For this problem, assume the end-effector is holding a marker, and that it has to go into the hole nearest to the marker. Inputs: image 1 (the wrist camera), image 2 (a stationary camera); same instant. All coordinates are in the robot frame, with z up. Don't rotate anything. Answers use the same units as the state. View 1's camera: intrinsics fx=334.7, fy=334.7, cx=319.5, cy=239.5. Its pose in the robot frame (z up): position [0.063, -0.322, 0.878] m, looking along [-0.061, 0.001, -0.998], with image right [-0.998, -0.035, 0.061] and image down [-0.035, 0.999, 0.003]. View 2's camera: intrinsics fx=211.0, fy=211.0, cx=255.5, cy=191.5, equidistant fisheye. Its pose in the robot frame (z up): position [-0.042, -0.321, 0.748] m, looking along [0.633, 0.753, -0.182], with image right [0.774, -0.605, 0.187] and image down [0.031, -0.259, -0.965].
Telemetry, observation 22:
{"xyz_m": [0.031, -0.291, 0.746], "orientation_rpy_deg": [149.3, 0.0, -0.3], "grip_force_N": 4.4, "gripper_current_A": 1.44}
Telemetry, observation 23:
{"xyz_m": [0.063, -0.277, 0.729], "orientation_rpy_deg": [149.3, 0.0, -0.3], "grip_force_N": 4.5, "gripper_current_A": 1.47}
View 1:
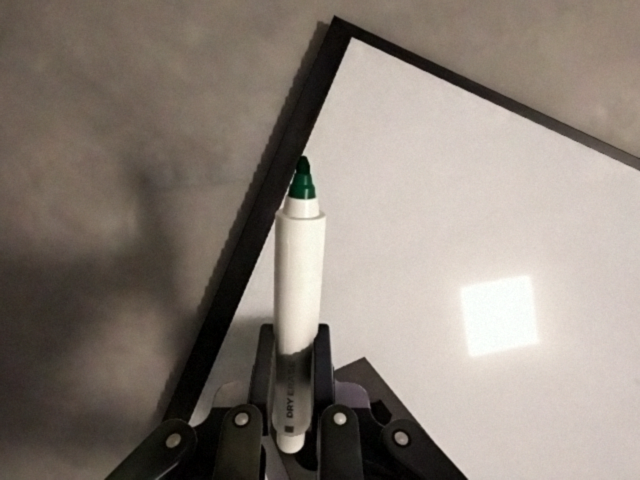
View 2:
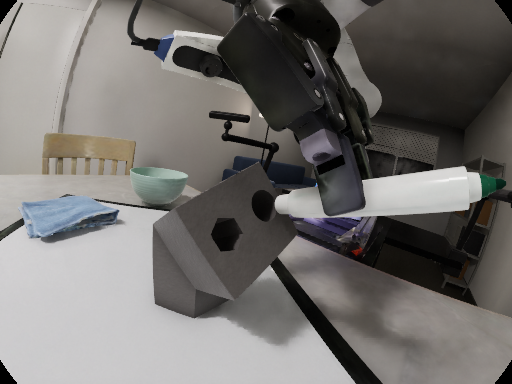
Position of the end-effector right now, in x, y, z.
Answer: [0.063, -0.277, 0.729]
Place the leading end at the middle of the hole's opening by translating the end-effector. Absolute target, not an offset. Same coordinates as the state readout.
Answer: [0.051, -0.274, 0.727]
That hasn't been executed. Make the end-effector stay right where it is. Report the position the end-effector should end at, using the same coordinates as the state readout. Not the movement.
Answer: [0.063, -0.277, 0.729]
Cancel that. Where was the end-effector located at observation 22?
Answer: [0.031, -0.291, 0.746]
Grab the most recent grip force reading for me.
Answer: 4.5 N
